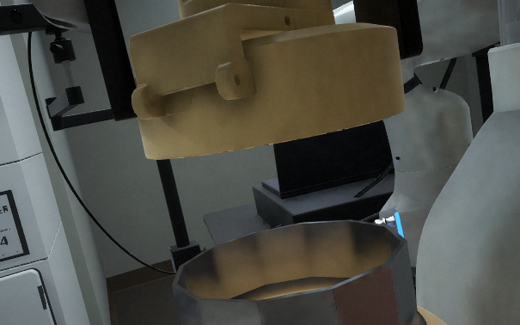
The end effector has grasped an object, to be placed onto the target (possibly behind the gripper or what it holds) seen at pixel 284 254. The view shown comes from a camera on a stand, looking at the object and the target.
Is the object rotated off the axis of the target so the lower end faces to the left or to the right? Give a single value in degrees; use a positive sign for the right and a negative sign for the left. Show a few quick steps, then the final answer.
Lower end at [272, 133]
30 mm back along its center line: [252, 18]
If it were straight, that would be at [249, 19]
The difference has a component of 3.1 px to the right
At about 3.88 px/mm, that's 3.1 / 3.88 = 0.8 mm
Its tail end leans asin(0.8 / 30) = 2° that way, so its lower end points to the left
Answer: -2
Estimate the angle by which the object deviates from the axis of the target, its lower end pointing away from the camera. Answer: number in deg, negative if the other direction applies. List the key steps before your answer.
Lower end at [272, 133]
30 mm back along its center line: [252, 18]
If it were straight, that would be at [249, 19]
The difference has a component of 0.1 px further from the camera
At about 0.57 px/mm, that's 0.1 / 0.57 = 0.2 mm
Its tail end leans asin(0.2 / 30) = 0° that way
Answer: 0
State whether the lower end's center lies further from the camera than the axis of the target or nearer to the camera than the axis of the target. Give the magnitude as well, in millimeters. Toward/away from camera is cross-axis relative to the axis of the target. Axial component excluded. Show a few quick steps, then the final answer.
Lower end at [272, 133], target at [284, 254]
Gap along the axis ≈ 32.4 mm
Pushed straight on, it lands at [294, 246]
Its miss has a component of 6.1 px further from the camera
Scale that way ≈ 1.06 px/mm
Offset = 6.1 / 1.06 = 5.8 mm
Answer: further, 5.8 mm
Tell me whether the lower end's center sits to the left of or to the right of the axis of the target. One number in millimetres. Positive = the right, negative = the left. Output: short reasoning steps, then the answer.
Lower end at [272, 133], target at [284, 254]
Gap along the axis ≈ 32.4 mm
Pushed straight on, it lands at [294, 246]
Its miss has a component of 11.6 px to the right
Scale that way ≈ 3.63 px/mm
Offset = 11.6 / 3.63 = 3.2 mm
Answer: 3.2
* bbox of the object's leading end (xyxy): [146, 108, 405, 160]
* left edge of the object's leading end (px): [147, 156]
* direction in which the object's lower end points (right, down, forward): [0.19, 0.96, 0.19]
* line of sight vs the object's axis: 86°
